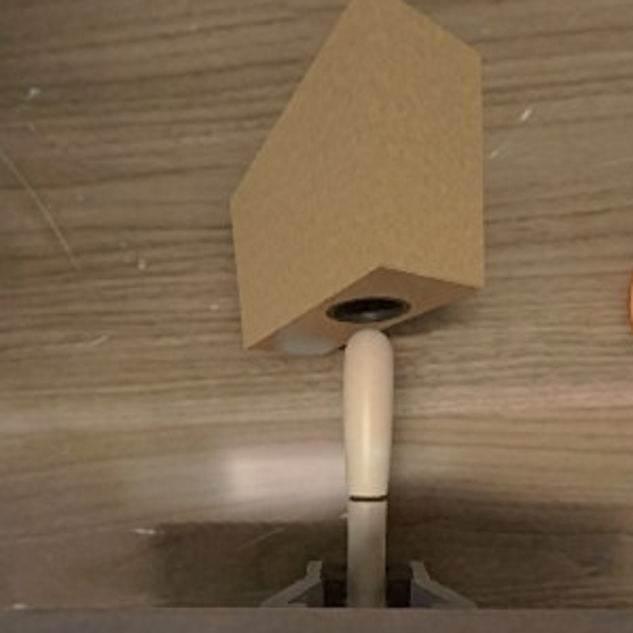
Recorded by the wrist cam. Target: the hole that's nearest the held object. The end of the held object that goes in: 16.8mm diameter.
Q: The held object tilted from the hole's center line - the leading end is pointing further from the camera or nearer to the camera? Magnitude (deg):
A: Nearer, 1 deg
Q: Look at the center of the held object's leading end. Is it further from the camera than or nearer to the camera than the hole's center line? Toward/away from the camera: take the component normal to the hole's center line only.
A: Further
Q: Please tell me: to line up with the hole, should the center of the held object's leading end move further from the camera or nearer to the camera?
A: Nearer
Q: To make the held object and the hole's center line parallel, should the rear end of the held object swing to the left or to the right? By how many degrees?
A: Right, 4 deg
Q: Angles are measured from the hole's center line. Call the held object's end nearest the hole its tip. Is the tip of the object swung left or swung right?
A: It's swung right.
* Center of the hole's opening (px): (368, 311)
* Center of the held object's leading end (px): (369, 329)
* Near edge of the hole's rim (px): (367, 299)
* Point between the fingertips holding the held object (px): (365, 576)
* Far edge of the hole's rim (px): (368, 321)
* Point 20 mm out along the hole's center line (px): (372, 381)
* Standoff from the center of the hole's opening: 2 mm
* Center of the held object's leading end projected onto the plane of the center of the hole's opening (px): (368, 324)
